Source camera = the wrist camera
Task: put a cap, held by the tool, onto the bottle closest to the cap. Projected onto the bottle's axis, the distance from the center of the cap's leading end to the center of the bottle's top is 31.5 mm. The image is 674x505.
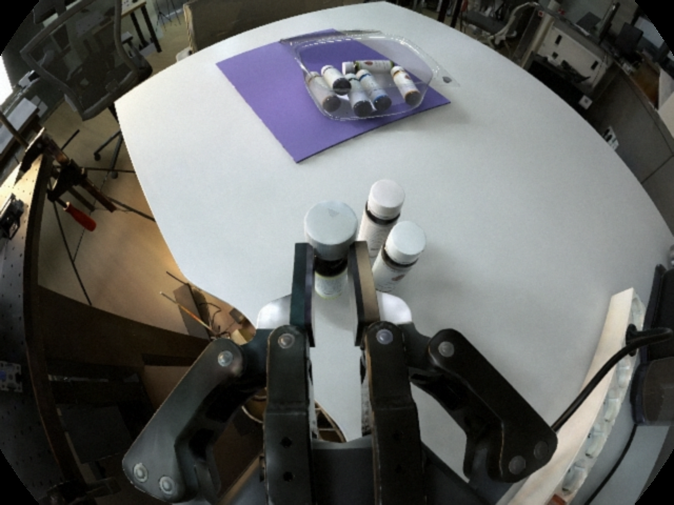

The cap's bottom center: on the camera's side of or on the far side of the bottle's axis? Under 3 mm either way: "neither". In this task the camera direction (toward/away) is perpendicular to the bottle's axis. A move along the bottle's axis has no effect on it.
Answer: camera's side
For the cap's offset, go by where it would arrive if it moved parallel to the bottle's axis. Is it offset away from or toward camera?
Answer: Toward
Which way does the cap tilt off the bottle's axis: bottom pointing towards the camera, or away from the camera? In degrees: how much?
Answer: towards, 3.3 deg
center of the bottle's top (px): (329, 251)
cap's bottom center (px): (330, 238)
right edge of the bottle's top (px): (344, 251)
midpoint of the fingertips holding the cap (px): (331, 257)
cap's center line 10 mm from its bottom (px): (330, 225)
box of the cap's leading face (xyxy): [305, 217, 355, 260]
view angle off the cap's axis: 29.0 deg
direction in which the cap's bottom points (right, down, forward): [-0.03, 0.44, 0.90]
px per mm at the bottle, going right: 1.8
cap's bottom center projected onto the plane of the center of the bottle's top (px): (330, 263)
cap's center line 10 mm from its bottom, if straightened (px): (330, 227)
